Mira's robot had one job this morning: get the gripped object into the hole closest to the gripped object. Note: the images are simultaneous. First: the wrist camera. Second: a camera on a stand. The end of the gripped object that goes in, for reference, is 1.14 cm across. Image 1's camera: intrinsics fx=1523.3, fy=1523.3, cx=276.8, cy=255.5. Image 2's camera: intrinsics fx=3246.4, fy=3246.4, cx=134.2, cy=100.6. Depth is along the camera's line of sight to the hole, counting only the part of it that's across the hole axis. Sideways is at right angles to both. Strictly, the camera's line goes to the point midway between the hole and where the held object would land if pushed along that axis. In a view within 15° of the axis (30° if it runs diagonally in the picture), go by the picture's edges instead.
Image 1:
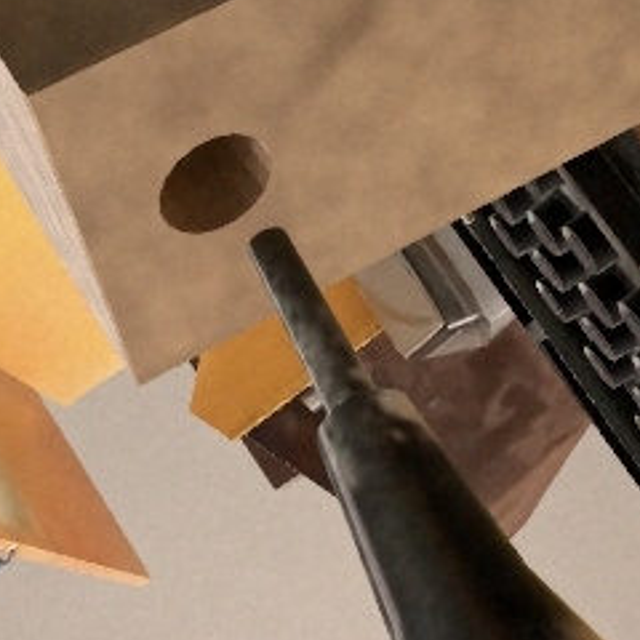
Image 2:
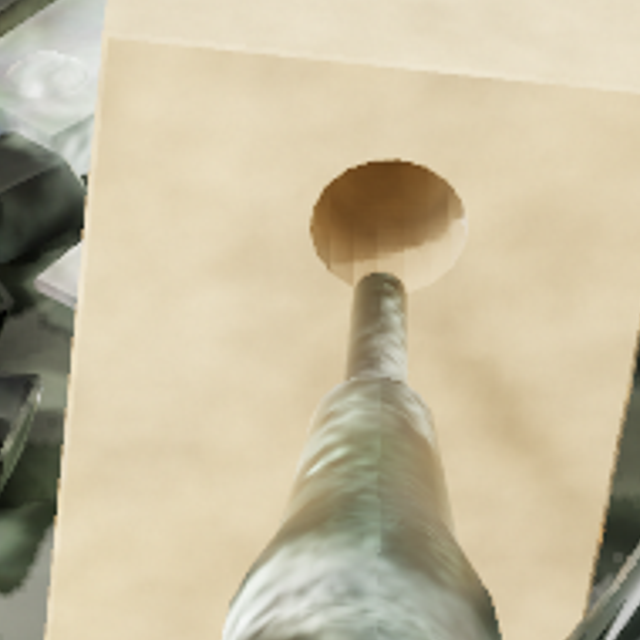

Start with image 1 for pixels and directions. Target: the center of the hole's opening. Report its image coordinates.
[216, 184]
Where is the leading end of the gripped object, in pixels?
[267, 242]
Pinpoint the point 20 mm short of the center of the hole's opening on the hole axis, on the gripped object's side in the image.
[310, 312]
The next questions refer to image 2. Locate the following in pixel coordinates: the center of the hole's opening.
[388, 227]
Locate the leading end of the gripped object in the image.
[379, 296]
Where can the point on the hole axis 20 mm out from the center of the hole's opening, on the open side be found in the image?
[392, 360]
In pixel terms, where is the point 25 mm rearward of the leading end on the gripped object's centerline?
[372, 444]
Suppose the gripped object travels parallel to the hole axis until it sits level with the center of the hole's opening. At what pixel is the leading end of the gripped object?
[378, 236]
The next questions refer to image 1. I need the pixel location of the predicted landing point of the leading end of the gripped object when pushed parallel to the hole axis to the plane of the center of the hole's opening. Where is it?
[225, 185]
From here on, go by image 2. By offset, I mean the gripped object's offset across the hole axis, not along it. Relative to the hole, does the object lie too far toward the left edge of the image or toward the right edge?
It lies too far toward the left edge.
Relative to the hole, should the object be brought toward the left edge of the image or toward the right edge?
It should be brought toward the right edge.
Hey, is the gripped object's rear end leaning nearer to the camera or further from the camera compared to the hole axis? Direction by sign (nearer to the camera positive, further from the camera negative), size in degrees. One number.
7
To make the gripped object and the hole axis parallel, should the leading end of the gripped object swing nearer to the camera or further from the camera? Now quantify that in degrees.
7° nearer
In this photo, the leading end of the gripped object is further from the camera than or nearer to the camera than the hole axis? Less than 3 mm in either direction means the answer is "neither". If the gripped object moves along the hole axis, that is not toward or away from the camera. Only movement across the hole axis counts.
neither
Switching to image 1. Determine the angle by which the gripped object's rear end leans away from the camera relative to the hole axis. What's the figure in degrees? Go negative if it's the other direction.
1
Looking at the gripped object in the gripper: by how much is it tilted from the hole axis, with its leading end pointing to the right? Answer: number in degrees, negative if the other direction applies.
7
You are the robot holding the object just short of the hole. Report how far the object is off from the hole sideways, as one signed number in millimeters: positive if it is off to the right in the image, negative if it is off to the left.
+1 mm
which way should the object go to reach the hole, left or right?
left
